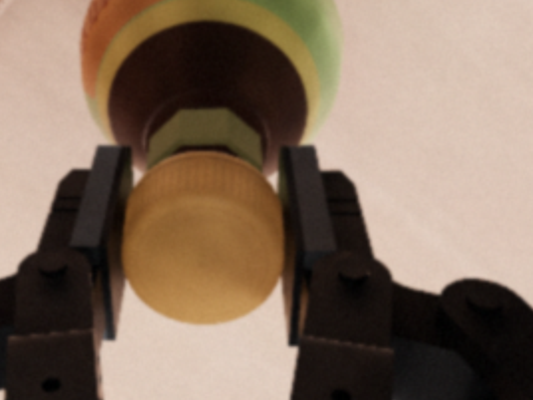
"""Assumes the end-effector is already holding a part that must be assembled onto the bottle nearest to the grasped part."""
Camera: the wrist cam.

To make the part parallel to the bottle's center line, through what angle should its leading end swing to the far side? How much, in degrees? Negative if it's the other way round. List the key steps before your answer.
If it were straight, the part would be seen about 36° from end-on
It's seen about 31° from end-on
Its back end leans 36 - 31 = 5° to the near side, so its leading end points to the far side
=> -5
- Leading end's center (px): (203, 218)
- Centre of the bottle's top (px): (204, 188)
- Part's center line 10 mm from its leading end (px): (202, 245)
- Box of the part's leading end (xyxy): [126, 148, 282, 282]
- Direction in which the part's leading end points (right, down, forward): [0.12, -0.50, 0.86]
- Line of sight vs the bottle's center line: 34 degrees
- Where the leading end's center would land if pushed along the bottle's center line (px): (204, 189)
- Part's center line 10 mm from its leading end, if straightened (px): (202, 248)
